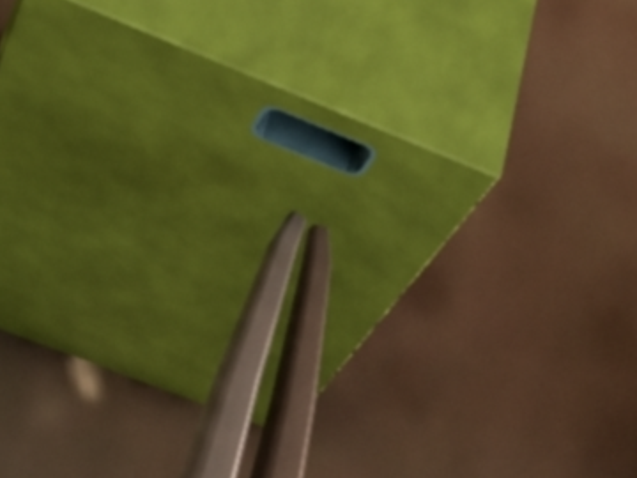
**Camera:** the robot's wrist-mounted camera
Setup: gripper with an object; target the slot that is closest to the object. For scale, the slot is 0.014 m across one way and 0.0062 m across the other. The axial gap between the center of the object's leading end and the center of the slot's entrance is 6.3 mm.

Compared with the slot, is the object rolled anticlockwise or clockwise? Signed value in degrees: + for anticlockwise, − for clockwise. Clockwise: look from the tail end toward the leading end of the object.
-9

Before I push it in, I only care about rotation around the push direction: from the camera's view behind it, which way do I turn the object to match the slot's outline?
Counterclockwise

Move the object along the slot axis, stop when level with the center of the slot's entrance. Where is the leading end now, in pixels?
[317, 182]

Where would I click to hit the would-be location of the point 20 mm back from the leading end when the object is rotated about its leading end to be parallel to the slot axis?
[273, 356]

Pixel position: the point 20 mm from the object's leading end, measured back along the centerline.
[274, 359]

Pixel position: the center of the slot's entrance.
[313, 141]

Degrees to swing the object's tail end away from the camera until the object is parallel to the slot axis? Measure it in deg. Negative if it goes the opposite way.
-2

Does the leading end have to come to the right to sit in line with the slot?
no

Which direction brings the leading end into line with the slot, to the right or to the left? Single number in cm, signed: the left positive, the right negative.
0.2

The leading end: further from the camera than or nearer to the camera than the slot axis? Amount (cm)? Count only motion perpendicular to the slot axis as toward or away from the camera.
0.8 cm further

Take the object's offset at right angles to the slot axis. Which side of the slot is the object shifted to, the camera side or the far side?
The far side, 8 mm.

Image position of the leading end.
[307, 222]

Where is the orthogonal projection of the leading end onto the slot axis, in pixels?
[302, 182]

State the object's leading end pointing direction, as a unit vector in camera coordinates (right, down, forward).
[0.20, -0.89, 0.42]
